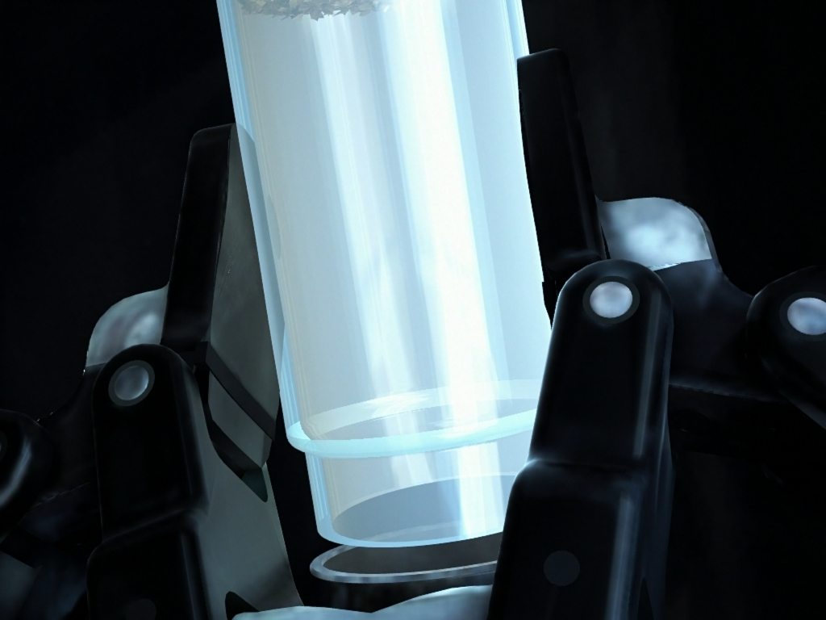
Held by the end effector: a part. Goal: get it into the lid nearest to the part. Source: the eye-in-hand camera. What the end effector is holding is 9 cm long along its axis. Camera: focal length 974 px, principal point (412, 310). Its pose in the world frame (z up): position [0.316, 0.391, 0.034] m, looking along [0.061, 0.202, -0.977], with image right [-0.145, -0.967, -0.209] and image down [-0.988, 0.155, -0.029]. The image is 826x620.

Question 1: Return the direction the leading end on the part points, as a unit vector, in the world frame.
[-0.99, 0.01, -0.11]
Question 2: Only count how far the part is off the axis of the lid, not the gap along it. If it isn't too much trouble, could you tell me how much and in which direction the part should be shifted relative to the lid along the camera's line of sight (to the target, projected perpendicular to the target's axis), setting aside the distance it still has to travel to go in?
7.2 mm away from the camera
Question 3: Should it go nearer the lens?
No
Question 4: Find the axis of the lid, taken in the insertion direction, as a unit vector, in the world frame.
[-1.00, 0.00, 0.01]
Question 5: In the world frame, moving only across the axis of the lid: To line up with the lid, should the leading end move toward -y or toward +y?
+y
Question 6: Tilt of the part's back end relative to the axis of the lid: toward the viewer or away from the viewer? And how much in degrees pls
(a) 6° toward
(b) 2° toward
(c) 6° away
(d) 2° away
a
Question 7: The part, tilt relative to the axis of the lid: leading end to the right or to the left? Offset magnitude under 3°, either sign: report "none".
none
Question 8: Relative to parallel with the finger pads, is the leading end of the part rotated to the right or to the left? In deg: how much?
1° left
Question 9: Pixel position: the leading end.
(447, 506)
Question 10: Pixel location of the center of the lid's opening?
(452, 542)
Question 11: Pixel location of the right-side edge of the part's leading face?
(576, 485)
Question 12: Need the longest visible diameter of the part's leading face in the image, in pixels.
264
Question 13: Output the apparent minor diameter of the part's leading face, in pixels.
66
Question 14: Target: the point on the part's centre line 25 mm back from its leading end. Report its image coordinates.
(420, 338)
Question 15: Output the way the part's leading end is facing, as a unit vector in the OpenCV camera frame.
[0.16, 0.99, 0.04]
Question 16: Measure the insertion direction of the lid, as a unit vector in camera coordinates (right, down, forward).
[0.14, 0.99, -0.07]
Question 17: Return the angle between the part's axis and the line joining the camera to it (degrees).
76
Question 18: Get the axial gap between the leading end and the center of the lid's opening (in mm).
6.6
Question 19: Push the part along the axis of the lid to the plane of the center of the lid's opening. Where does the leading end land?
(454, 551)
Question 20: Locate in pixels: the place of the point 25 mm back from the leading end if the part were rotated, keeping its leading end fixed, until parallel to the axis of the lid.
(422, 337)
